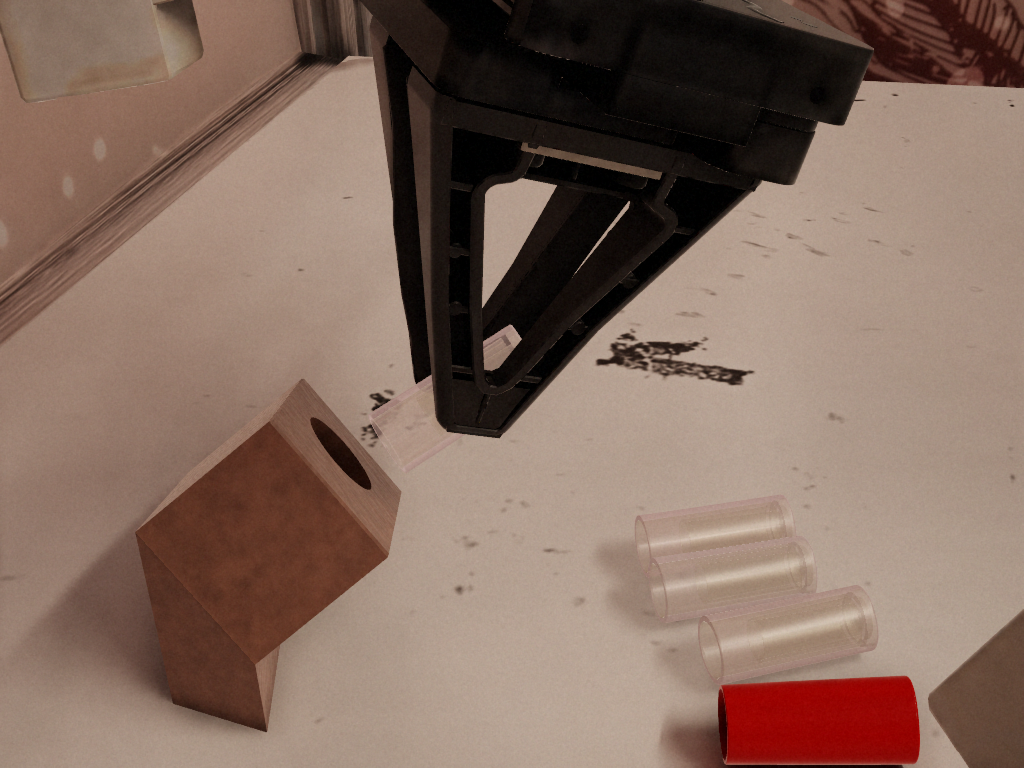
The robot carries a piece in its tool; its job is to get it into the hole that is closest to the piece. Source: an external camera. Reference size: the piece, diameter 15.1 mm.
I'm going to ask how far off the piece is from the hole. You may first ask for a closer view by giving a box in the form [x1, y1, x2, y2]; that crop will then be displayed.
[290, 340, 530, 580]
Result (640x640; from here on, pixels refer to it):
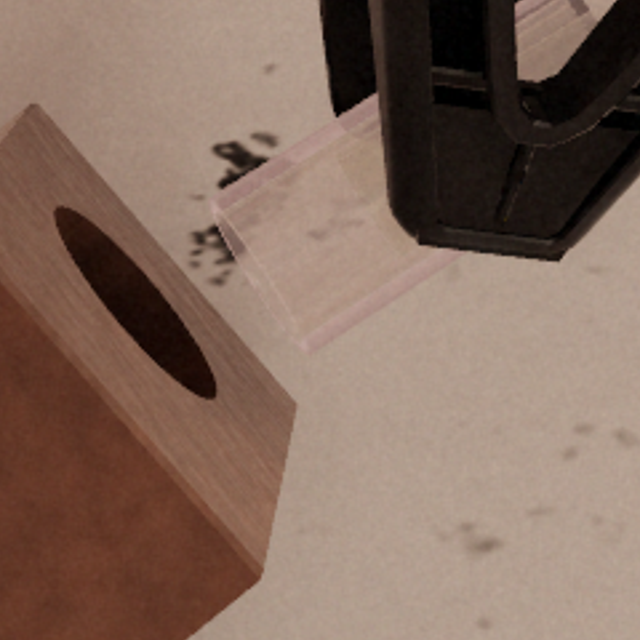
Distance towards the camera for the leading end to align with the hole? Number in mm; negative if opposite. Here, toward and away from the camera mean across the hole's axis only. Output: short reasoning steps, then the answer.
Leading end at (258, 277), hole at (136, 302)
Gap along the axis ≈ 11.4 mm
Pushed straight in, it lands at (150, 365)
Its miss has a component of 29.5 px closer to the camera
Scale that way ≈ 2.58 px/mm
Offset = 29.5 / 2.58 = 11.4 mm
Answer: -11.4
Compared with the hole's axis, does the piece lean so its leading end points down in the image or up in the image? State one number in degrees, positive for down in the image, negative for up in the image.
-6
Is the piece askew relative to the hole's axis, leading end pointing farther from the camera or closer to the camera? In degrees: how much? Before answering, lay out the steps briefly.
Leading end at (258, 277)
10 mm back along its center line: (362, 210)
If it were straight, that would be at (353, 200)
The difference has a component of 1.5 px farther from the camera
At about 1.81 px/mm, that's 1.5 / 1.81 = 0.8 mm
Its tail end leans asin(0.8 / 10) = 5° that way, so its leading end points closer to the camera
Answer: closer, 5 degrees
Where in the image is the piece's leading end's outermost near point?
(251, 285)
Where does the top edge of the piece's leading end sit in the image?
(206, 199)
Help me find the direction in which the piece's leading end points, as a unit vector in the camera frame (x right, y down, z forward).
[-0.84, 0.54, -0.01]
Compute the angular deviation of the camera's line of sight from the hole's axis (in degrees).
78 degrees
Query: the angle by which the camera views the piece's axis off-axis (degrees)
85 degrees
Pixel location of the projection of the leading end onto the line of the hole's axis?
(240, 217)
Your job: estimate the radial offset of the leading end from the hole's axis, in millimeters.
12.4 mm
